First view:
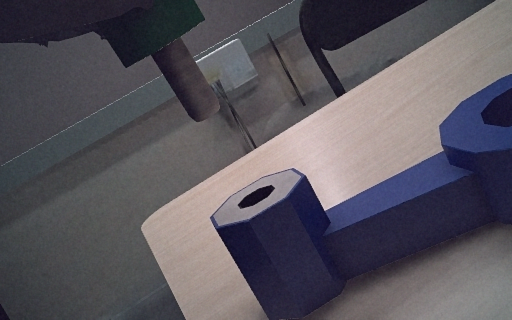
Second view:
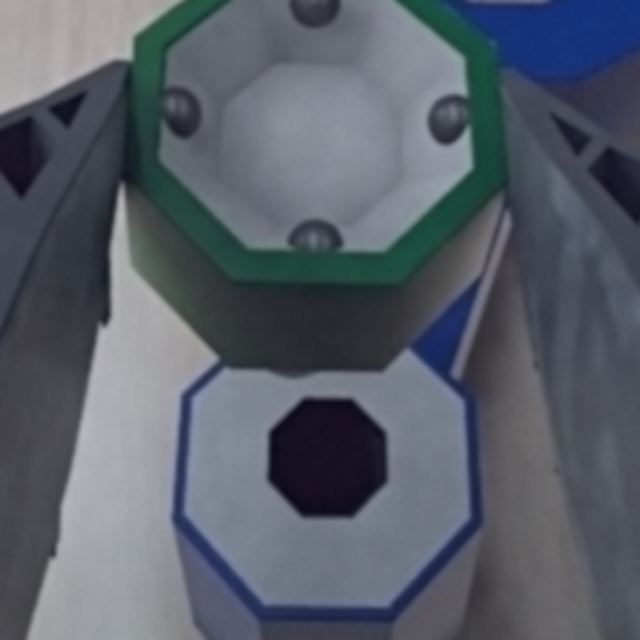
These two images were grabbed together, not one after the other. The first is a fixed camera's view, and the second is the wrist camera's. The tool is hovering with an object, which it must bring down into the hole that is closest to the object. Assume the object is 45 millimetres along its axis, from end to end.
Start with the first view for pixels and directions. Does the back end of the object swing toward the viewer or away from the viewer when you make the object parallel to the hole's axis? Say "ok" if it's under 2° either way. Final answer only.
Away
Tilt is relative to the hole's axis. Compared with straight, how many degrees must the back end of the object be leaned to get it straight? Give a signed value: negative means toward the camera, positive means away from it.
+4°
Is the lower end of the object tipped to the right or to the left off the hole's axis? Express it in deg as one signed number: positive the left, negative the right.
-2
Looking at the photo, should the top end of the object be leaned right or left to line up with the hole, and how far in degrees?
Right, 2°
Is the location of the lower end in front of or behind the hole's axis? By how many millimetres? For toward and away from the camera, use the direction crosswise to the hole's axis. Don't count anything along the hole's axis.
Behind, 3.4 mm
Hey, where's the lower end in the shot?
[208, 115]
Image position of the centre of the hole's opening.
[256, 196]
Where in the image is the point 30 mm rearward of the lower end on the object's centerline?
[160, 38]
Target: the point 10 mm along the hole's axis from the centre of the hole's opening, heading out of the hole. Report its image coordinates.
[242, 172]
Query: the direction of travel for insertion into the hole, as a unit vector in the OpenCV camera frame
[0.47, 0.85, 0.24]
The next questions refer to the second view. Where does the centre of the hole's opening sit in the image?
[327, 456]
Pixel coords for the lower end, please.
[293, 333]
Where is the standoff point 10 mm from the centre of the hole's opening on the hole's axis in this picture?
[327, 422]
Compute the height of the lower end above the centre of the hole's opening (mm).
33.1 mm
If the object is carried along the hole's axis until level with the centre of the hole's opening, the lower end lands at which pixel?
[298, 458]
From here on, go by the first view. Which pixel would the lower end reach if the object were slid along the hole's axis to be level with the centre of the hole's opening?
[253, 195]
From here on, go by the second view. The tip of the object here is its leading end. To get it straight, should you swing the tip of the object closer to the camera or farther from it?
closer
